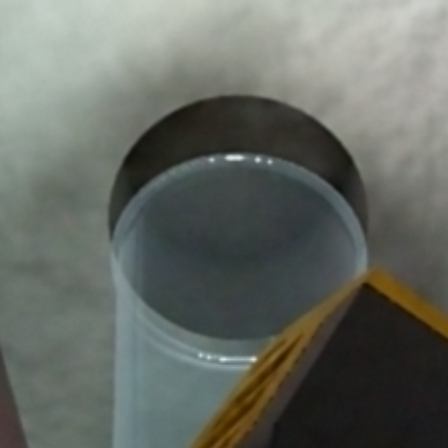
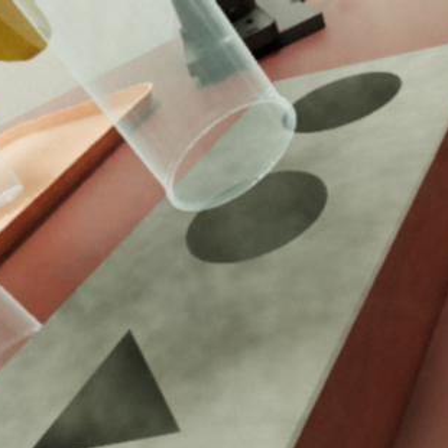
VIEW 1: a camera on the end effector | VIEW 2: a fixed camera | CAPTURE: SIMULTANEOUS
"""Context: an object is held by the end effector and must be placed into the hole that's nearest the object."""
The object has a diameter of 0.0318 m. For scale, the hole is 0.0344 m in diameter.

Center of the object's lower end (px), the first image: (238,260)
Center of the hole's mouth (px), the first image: (238,220)
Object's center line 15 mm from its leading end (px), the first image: (236,332)
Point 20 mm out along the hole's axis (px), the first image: (238,274)
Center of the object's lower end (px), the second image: (228,154)
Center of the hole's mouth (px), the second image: (253,213)
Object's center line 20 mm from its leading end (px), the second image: (170,76)
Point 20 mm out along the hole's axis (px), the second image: (219,135)
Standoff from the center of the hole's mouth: 16 mm
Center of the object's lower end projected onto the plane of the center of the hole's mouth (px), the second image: (253,212)
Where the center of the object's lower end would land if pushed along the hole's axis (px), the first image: (238,219)
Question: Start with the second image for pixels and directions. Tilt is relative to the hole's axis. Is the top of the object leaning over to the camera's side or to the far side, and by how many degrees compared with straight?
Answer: To the camera's side, 7.1 degrees.
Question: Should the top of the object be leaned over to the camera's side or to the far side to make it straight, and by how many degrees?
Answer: To the far side, 7.1 degrees.
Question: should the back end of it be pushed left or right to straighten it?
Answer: right
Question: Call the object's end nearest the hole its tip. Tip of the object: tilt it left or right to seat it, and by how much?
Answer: Left by 12.0°
